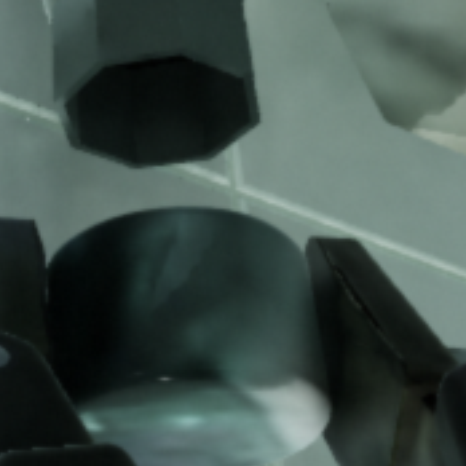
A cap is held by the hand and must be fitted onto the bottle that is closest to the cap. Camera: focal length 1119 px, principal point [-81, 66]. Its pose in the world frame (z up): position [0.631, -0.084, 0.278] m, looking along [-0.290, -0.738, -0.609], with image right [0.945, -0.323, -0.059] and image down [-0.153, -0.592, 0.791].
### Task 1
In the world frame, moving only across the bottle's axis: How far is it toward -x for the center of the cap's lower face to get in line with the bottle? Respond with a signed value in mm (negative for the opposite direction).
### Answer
0
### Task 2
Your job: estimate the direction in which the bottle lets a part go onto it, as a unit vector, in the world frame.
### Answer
[0.00, 0.00, -1.00]
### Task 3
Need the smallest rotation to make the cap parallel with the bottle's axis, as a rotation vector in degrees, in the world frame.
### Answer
[0, -1, 0]
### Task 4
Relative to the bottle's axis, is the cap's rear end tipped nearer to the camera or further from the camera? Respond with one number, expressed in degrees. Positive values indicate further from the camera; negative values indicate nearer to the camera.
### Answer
0
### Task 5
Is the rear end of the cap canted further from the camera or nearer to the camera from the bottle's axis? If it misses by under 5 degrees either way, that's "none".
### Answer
none
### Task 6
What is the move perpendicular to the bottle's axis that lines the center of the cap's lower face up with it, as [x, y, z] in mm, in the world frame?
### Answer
[0.3, 2.5, 0.0]
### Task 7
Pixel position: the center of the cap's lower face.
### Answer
[172, 267]
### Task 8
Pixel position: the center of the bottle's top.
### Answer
[158, 113]
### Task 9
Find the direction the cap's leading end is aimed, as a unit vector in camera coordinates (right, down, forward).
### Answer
[0.05, -0.79, 0.61]
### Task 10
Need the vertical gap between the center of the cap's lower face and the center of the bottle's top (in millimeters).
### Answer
25 mm
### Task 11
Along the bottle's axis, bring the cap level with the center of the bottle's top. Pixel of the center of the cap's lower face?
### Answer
[159, 122]
